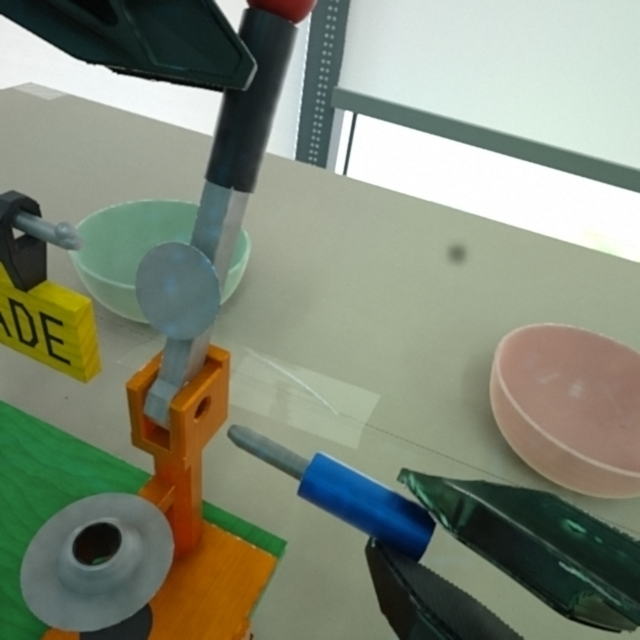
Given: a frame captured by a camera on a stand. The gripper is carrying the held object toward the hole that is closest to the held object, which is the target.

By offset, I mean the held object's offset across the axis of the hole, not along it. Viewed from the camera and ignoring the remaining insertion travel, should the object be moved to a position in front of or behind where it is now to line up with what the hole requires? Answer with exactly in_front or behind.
in_front
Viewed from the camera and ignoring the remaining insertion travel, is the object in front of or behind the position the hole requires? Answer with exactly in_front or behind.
behind
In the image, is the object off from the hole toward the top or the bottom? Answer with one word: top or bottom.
bottom
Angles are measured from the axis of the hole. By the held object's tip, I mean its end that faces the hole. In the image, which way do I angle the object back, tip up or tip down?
Tip down
